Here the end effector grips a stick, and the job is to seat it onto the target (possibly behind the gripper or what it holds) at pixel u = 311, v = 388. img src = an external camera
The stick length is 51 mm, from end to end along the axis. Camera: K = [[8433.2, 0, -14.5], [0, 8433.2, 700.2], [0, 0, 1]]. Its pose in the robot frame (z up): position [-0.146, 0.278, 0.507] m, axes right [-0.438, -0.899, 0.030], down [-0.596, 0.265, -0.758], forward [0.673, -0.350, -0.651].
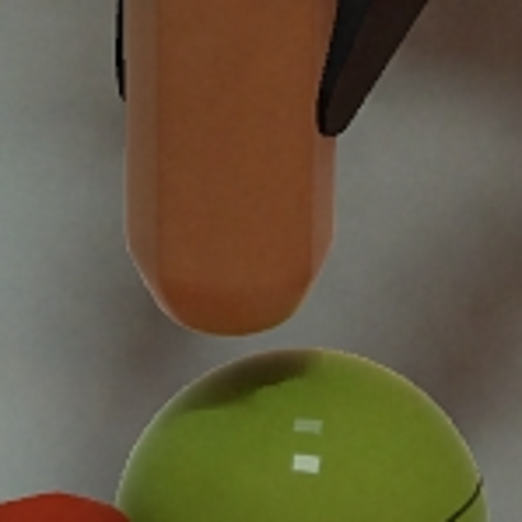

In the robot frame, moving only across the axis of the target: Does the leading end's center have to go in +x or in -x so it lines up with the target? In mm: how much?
-x, 9.6 mm
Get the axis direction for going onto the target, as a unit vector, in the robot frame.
[0.00, 0.00, -1.00]
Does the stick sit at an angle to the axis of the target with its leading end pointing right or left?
Right
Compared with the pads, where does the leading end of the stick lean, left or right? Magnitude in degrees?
0°
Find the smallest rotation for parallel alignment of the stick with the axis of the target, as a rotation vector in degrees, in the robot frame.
[0, -7, 0]
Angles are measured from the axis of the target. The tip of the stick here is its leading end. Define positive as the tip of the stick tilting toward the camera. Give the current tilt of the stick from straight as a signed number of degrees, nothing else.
6
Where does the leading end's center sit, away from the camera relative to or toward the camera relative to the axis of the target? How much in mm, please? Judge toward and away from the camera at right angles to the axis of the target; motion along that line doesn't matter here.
Away, 6.6 mm
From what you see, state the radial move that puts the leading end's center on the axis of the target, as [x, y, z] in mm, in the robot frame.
[-9.6, -3.5, 0.0]
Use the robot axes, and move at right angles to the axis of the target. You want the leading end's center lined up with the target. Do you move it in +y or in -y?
-y
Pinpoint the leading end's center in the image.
(230, 302)
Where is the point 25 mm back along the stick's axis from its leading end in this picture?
(231, 62)
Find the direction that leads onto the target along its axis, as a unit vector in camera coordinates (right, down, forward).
[-0.03, 0.76, 0.65]
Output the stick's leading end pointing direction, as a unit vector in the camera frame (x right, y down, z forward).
[0.01, 0.82, 0.57]
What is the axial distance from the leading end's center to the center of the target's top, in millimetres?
4.0 mm
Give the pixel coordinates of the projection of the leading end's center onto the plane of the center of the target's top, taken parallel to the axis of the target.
(227, 337)
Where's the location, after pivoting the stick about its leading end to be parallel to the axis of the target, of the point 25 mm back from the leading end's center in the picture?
(243, 79)
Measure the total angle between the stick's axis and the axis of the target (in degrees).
7°
